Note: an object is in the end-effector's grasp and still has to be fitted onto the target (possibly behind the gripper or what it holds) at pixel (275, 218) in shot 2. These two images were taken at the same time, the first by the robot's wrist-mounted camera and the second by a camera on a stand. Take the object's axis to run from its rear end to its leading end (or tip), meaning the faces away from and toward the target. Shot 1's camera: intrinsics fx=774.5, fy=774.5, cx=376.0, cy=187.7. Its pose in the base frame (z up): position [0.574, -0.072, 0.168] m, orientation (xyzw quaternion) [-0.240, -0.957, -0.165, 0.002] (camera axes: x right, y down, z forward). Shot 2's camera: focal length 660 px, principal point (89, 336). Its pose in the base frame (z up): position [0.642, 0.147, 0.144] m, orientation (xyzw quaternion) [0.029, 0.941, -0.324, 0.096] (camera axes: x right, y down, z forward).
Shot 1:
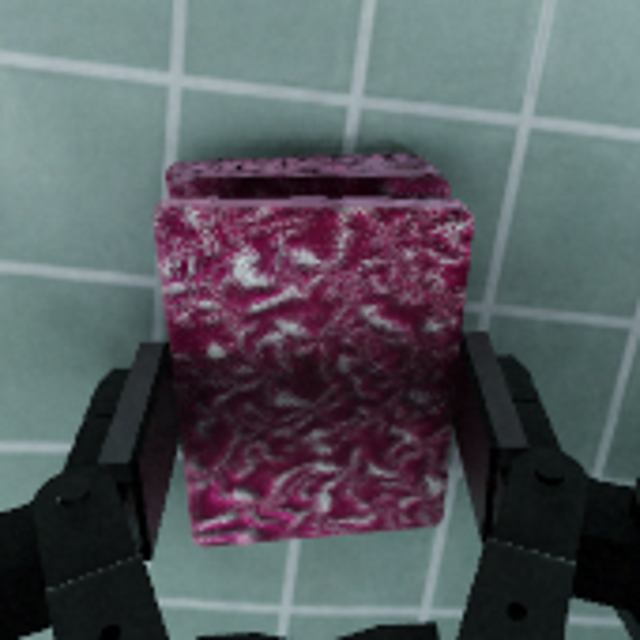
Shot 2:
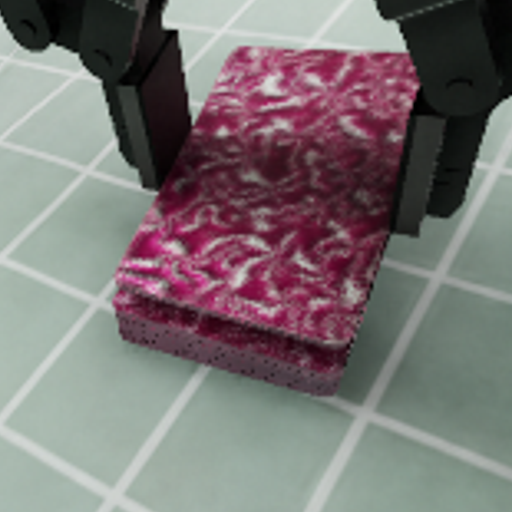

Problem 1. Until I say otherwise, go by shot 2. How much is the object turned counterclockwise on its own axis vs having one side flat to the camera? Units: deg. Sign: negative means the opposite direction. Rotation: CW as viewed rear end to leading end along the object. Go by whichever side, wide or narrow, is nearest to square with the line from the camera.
-20
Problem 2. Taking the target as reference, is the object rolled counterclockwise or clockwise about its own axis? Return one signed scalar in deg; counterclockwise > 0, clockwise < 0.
0
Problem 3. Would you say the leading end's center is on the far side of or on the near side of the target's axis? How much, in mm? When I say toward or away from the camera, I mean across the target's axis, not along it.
far side, 3 mm
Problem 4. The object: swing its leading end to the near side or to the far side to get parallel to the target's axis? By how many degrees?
near side, 9 degrees
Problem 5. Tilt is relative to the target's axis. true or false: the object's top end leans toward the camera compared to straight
true
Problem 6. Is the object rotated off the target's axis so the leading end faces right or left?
right
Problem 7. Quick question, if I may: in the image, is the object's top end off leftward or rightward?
It is off 3° leftward.
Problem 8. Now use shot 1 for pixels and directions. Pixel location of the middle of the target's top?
(314, 362)
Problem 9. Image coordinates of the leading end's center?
(316, 379)
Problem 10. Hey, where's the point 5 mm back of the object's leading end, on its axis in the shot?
(316, 395)
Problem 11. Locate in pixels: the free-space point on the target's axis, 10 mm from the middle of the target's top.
(315, 387)
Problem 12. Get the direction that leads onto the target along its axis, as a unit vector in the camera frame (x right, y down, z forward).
[-0.08, -0.31, 0.95]
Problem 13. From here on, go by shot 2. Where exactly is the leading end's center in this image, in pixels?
(281, 180)
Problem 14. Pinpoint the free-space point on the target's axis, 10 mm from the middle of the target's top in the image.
(275, 190)
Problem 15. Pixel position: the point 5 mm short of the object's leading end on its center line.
(280, 166)
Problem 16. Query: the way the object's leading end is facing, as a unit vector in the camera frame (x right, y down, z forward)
[0.28, 0.47, 0.84]
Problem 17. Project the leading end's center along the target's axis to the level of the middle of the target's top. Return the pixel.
(280, 212)
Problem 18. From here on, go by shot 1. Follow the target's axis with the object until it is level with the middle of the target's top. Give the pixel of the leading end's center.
(316, 351)
